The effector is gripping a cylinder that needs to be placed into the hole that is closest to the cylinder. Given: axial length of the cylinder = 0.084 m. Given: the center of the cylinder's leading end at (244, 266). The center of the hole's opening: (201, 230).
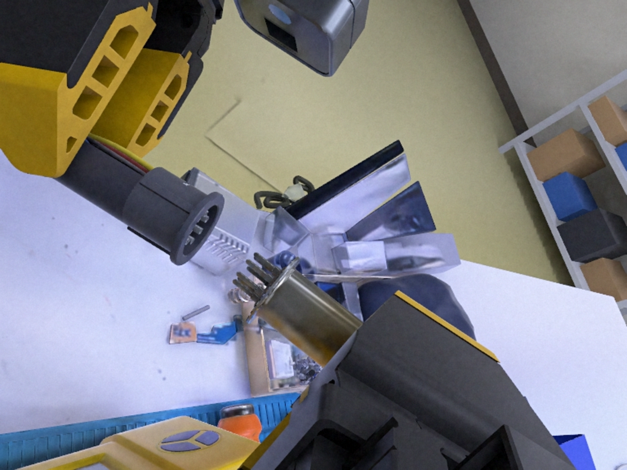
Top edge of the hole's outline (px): (217, 206)
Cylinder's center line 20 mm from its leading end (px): (288, 301)
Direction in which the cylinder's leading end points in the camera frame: [-0.79, -0.61, 0.07]
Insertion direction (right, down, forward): [-0.85, -0.52, 0.04]
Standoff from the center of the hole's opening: 20.4 mm
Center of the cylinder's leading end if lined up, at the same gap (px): (249, 260)
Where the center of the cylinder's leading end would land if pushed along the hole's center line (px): (195, 236)
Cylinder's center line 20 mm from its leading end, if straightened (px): (292, 296)

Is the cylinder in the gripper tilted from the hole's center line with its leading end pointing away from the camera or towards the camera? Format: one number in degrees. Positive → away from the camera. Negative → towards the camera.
1

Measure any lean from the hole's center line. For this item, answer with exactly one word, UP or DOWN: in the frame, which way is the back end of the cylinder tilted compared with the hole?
DOWN

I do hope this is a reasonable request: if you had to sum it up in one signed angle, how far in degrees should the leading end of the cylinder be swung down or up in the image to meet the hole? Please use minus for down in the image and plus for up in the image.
-6°
